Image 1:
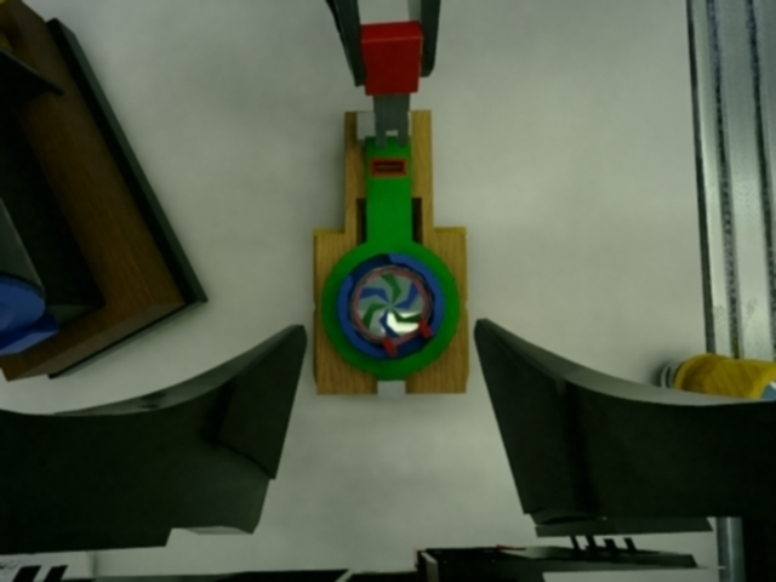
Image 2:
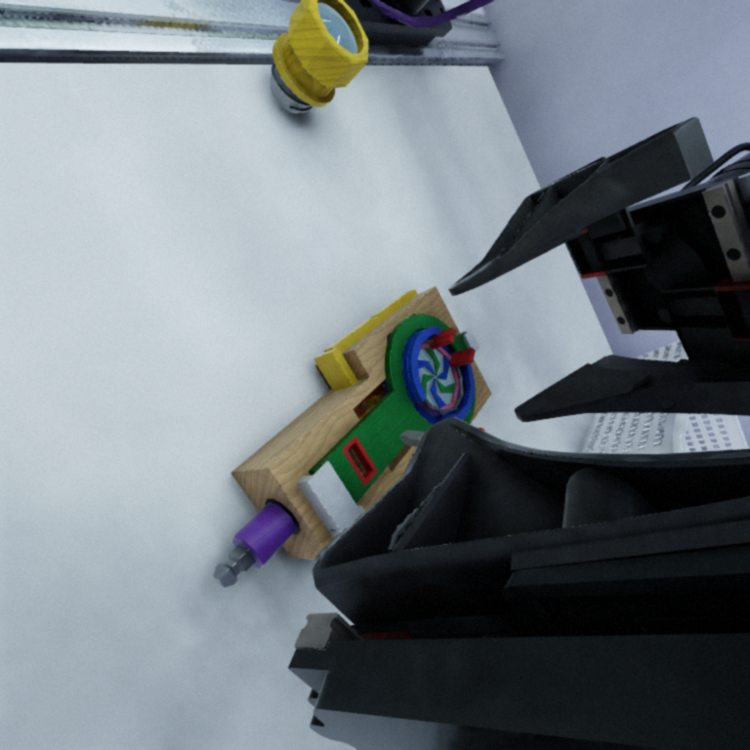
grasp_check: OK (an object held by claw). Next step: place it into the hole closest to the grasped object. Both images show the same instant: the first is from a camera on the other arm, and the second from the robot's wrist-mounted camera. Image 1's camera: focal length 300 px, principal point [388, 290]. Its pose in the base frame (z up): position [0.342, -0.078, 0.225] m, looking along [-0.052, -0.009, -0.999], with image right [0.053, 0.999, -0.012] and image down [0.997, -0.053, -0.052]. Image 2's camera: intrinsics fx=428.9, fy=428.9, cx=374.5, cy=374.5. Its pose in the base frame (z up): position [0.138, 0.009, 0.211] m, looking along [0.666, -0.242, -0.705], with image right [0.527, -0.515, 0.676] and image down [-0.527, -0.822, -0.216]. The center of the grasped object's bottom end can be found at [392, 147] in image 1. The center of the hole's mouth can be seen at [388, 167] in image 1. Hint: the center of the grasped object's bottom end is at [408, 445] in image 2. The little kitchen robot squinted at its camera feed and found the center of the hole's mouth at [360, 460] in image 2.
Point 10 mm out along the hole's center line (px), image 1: [388, 159]
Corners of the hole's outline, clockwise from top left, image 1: [374, 162], [402, 161], [402, 172], [374, 172]
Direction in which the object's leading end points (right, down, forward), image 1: [0.02, 0.34, 0.94]
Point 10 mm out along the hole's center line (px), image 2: [373, 459]
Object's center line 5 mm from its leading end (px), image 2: [414, 446]
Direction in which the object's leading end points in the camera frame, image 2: [-0.49, 0.05, 0.87]
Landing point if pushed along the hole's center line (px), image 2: [363, 452]
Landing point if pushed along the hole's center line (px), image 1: [391, 174]
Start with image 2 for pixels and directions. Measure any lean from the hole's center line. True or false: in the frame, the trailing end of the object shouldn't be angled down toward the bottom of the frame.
True
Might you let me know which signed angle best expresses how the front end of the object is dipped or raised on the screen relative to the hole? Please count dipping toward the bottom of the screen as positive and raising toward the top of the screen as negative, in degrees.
-10°
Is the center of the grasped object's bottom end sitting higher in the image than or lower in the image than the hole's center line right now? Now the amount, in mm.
Higher, 4 mm
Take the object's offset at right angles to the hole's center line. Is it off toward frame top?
Yes
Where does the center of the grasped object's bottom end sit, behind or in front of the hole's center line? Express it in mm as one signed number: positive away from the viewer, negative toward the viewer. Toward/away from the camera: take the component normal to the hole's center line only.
3
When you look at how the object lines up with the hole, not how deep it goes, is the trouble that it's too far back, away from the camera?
Yes
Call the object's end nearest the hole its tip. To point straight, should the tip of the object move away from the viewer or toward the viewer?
toward
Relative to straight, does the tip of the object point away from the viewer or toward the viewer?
away
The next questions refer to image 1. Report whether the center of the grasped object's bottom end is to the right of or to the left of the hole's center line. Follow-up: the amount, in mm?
Right, 2 mm
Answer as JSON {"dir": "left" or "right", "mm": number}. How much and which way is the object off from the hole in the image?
{"dir": "right", "mm": 2}
